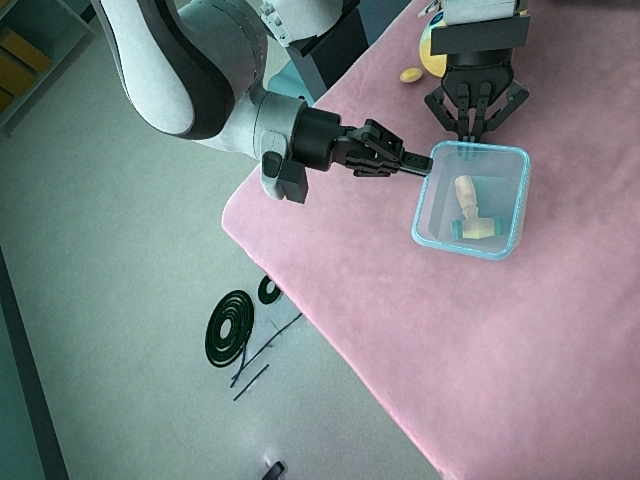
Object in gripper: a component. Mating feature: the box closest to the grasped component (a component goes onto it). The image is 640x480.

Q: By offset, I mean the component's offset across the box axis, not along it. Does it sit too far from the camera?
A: No.

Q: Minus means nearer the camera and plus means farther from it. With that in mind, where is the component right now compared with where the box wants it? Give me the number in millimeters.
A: -8.2 mm

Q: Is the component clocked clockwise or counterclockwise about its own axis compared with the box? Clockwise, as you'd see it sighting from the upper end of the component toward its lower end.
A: Clockwise

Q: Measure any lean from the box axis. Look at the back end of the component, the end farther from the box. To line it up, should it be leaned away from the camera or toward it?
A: Away

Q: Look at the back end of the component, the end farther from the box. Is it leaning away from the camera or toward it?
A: Toward it

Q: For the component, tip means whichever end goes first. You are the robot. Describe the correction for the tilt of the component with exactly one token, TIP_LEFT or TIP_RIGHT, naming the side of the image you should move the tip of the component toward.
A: TIP_RIGHT

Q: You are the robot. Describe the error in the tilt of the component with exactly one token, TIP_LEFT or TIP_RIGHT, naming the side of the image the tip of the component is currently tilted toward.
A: TIP_LEFT
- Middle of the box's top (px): (478, 196)
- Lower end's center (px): (468, 197)
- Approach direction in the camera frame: [0.37, 0.35, 0.86]
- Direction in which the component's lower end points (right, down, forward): [0.32, 0.23, 0.92]

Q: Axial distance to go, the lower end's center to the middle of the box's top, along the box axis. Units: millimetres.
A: Can't tell exactly at this size: probably 0 to 26 mm. A closer look would settle it.
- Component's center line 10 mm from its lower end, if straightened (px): (469, 193)
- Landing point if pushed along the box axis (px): (468, 202)
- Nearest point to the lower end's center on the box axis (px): (479, 191)
